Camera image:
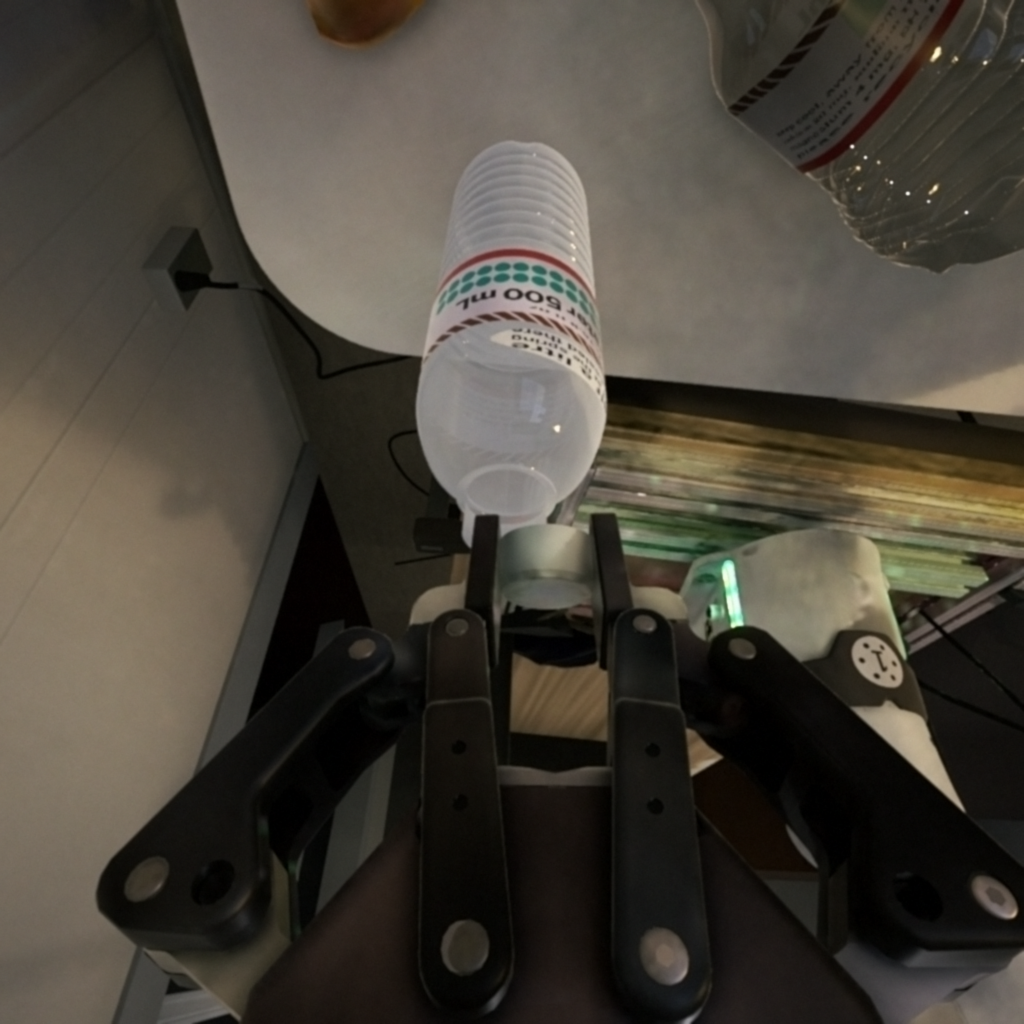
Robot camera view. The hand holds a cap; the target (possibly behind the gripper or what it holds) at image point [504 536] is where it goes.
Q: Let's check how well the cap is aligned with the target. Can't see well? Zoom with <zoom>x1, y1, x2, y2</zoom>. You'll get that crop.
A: <zoom>390, 380, 710, 700</zoom>
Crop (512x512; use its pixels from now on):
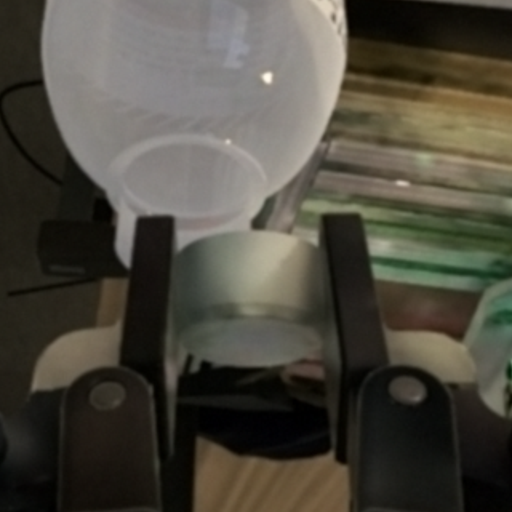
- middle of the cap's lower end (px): (251, 266)
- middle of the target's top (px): (183, 249)
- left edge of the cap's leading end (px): (173, 264)
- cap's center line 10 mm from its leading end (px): (250, 319)
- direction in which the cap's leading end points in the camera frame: [0.03, -0.88, 0.48]
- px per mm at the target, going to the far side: 3.2
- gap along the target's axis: 3.7 mm
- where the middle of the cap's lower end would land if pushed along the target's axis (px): (251, 248)
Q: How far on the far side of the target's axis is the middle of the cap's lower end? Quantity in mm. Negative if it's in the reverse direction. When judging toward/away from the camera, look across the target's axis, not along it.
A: -0.7
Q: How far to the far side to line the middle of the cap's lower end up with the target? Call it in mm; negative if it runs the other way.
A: 0.7
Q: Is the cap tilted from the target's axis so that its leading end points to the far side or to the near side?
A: near side
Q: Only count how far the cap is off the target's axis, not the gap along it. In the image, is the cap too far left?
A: No
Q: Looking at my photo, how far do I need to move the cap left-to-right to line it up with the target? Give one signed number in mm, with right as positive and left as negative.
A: -12.1 mm
